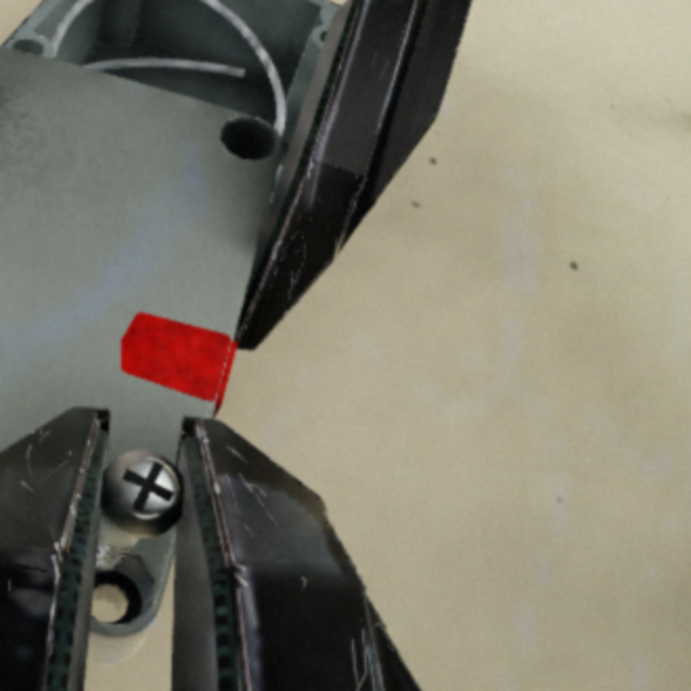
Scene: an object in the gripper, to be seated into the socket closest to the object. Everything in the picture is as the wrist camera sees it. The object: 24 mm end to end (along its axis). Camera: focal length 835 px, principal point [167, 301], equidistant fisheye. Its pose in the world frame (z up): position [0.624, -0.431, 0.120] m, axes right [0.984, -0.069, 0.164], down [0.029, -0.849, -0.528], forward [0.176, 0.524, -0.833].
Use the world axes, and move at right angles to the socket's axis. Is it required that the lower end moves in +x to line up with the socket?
Yes
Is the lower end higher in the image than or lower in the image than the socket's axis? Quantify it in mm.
Higher, 3 mm
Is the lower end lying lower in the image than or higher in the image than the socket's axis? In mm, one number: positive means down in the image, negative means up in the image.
-3
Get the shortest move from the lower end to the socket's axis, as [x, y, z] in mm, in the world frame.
[1.5, -3.1, 0.0]
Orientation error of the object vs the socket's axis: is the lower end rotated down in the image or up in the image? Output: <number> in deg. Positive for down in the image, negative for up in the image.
-1.1
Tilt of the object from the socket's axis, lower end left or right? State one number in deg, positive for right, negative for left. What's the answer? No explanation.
-4.1
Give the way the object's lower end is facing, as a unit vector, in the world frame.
[-0.07, 0.02, -1.00]
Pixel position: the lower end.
[99, 555]
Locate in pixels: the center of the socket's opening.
[113, 586]
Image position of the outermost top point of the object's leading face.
[100, 535]
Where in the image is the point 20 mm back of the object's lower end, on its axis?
[138, 500]
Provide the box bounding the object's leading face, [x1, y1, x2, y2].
[79, 535, 119, 574]
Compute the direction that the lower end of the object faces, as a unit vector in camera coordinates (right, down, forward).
[-0.23, 0.50, 0.83]
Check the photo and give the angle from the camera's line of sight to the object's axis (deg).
16.3°
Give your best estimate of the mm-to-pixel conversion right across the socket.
9.4
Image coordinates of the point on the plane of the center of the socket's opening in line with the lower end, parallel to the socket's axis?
[98, 558]
